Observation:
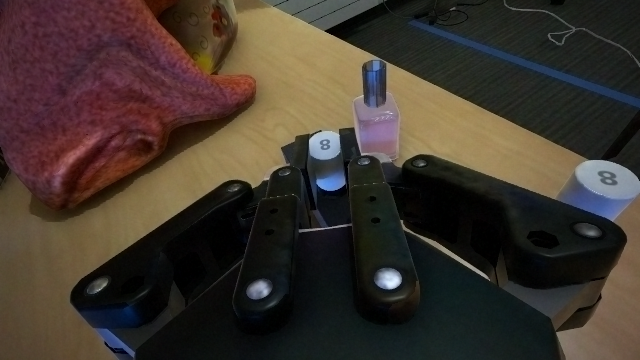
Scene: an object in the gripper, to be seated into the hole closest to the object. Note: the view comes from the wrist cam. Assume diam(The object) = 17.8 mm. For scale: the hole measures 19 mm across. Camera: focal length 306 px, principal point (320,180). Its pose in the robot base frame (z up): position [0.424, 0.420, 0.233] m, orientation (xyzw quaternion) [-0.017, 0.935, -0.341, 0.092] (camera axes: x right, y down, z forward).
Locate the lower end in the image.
(331,176)

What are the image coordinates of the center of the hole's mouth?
(334,185)

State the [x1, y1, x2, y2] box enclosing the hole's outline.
[317, 172, 350, 198]

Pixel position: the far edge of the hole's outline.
(331,173)

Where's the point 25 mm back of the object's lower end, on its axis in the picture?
(325,148)

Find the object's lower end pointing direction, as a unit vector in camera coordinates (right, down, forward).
[0.14, 0.52, 0.84]

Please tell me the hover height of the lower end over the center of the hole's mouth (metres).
0.0118 m

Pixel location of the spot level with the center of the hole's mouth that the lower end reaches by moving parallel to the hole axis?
(334,190)

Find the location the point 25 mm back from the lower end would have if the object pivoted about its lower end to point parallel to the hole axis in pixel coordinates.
(324,142)

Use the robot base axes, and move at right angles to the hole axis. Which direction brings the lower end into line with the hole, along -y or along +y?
-y

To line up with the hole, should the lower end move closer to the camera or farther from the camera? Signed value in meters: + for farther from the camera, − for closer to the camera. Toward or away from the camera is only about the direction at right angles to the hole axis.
0.0034

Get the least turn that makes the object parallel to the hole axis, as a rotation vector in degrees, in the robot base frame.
[9, 2, 0]

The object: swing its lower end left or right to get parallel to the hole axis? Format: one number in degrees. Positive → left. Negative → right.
-0.1

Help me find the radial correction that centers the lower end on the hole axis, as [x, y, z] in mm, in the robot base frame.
[0.4, -3.4, 0.0]

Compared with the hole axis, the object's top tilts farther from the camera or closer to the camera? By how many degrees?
Closer, 8.9°

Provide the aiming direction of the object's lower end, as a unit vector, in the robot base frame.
[0.04, -0.15, -0.99]
